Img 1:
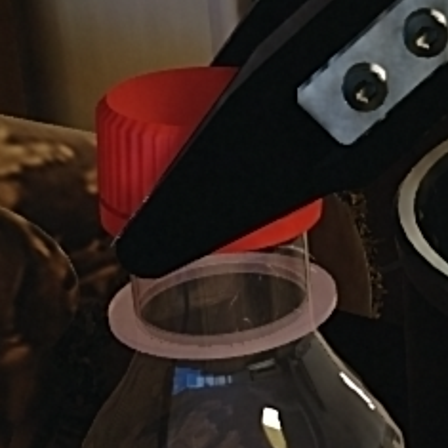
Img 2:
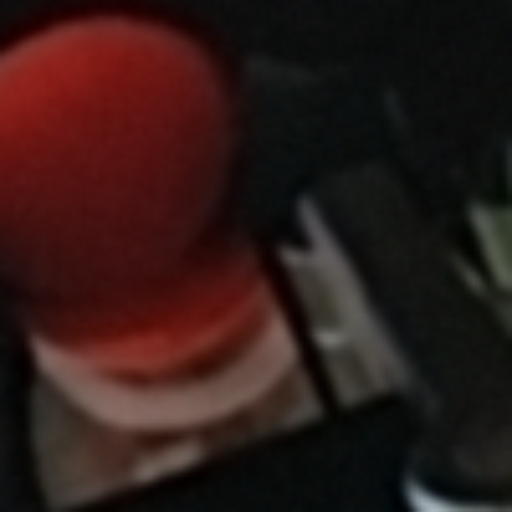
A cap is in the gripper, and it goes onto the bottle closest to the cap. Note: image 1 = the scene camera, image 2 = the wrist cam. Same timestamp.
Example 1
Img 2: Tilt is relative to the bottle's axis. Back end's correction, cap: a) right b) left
b
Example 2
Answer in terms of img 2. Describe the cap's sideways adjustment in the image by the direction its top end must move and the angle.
Left, 2°
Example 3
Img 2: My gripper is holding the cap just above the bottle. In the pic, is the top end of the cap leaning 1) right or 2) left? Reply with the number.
1
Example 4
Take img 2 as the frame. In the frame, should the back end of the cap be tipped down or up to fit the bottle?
up
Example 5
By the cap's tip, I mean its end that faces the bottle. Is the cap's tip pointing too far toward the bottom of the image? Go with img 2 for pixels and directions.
No
